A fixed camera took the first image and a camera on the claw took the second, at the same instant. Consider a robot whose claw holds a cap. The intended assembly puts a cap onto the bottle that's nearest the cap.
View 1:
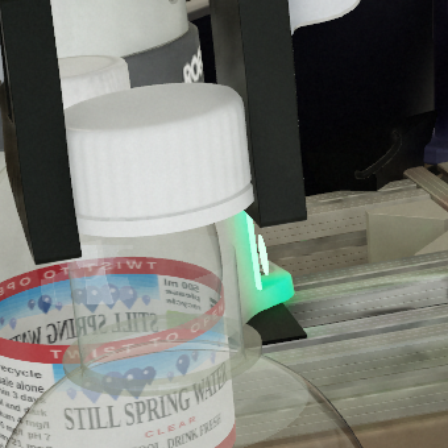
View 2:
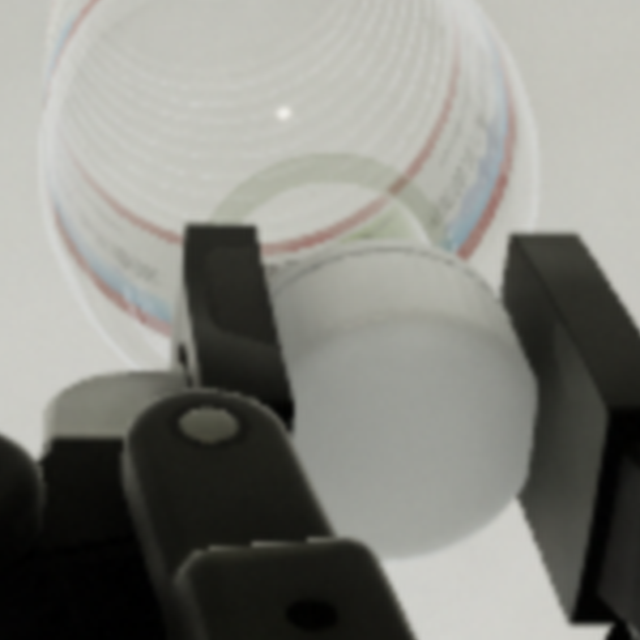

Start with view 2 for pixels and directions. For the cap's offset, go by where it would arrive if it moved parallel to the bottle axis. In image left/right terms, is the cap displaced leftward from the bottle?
No
